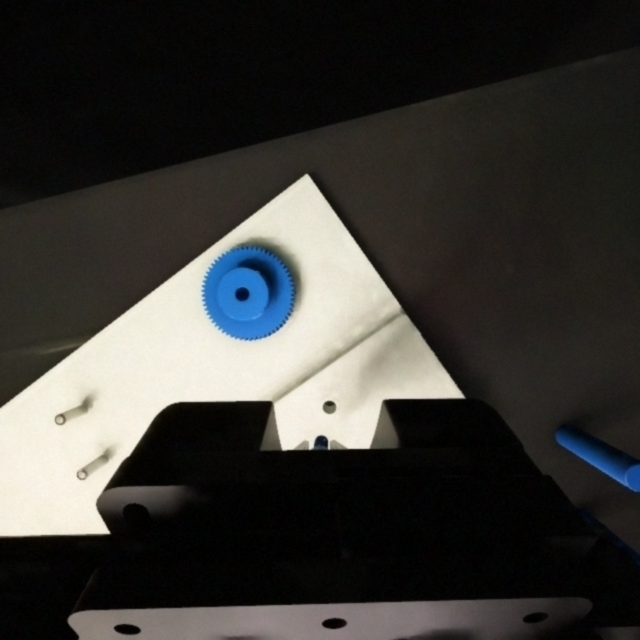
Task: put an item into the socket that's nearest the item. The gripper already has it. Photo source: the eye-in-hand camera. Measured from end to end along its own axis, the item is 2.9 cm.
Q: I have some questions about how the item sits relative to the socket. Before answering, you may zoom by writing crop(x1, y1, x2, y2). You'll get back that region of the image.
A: crop(250, 380, 350, 480)
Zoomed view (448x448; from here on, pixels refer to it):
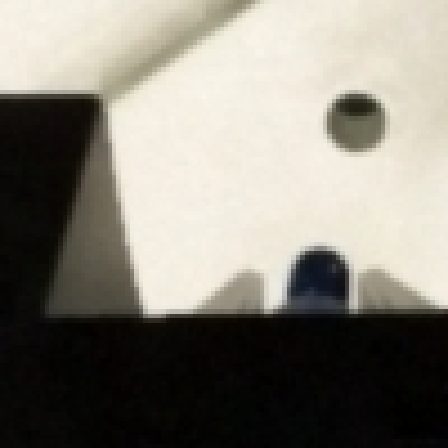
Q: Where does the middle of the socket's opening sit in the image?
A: [356, 122]
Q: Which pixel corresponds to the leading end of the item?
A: [320, 277]
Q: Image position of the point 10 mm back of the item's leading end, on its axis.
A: [317, 309]
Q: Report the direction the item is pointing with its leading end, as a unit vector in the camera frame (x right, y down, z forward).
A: [0.04, 0.02, 1.00]
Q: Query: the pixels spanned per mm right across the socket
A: 6.9
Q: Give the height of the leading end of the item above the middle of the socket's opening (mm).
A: 19.7
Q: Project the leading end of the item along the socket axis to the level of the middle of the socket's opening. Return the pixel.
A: [325, 211]
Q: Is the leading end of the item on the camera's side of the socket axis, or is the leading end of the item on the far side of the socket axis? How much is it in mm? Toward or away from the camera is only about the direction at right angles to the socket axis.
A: 13.7 mm to the far side
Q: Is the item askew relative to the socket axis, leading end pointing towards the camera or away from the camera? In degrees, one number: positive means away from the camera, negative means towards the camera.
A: 5
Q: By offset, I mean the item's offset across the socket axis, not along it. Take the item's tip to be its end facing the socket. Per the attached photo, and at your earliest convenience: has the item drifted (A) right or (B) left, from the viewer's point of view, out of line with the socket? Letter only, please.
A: B
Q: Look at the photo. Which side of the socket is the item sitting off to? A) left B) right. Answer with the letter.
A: A
